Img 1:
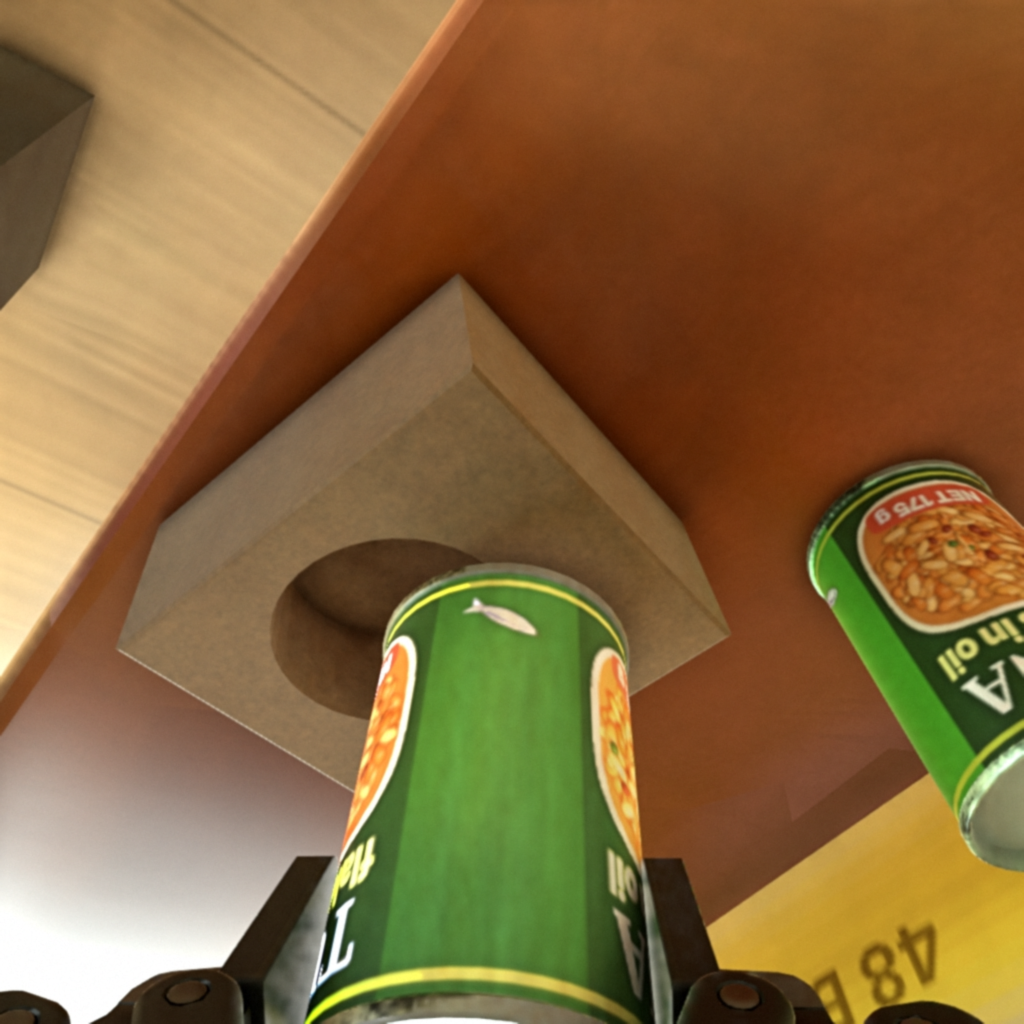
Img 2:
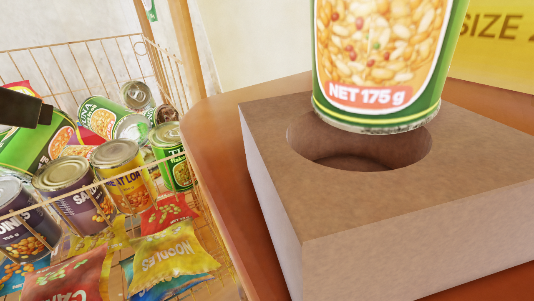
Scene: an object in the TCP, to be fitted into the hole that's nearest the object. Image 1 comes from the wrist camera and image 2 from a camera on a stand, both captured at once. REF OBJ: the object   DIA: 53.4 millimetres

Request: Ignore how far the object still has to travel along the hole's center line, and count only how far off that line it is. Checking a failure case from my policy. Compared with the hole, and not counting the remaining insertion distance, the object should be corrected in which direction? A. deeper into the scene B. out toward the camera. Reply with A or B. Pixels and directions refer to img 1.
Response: B
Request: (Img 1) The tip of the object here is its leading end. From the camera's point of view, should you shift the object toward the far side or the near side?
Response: The near side
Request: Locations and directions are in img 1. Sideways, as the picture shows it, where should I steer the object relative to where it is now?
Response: Further left
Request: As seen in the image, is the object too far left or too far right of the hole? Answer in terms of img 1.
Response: Too far right
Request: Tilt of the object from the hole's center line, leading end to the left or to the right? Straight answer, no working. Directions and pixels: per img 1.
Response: Right
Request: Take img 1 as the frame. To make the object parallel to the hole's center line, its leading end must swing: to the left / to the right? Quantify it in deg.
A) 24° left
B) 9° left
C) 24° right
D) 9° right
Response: B
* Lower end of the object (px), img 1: (506, 655)
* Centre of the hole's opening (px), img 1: (397, 637)
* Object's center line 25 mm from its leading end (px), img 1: (500, 746)
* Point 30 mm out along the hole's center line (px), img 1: (398, 745)
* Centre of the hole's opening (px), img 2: (353, 131)
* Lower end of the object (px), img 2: (370, 100)
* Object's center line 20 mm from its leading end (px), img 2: (376, 56)
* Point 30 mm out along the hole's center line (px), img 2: (361, 53)
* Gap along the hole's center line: 4.6 mm
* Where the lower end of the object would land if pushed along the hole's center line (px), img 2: (369, 109)
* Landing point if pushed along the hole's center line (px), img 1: (503, 640)
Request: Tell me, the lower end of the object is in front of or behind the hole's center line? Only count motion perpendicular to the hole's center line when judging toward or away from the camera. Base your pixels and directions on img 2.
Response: Behind
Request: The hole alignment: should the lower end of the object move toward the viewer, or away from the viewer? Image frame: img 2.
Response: Toward
